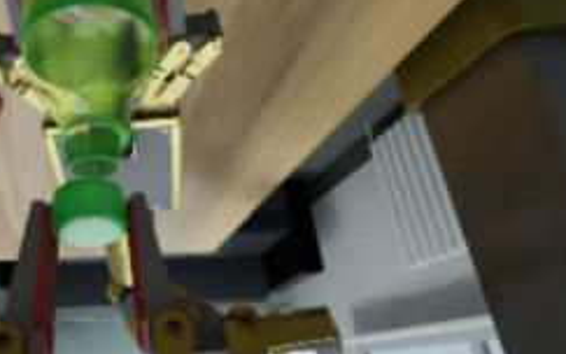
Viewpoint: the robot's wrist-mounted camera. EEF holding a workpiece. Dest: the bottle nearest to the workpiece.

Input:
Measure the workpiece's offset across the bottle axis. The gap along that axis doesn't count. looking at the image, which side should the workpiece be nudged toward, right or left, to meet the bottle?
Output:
right
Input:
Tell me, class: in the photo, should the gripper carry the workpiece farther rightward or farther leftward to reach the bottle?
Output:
It should carry it farther rightward.
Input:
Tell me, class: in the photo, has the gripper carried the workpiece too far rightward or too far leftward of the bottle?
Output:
It has carried it too far leftward.
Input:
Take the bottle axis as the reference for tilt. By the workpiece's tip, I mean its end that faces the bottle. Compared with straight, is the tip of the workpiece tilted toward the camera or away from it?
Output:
The tip is tilted 9° away from the camera.
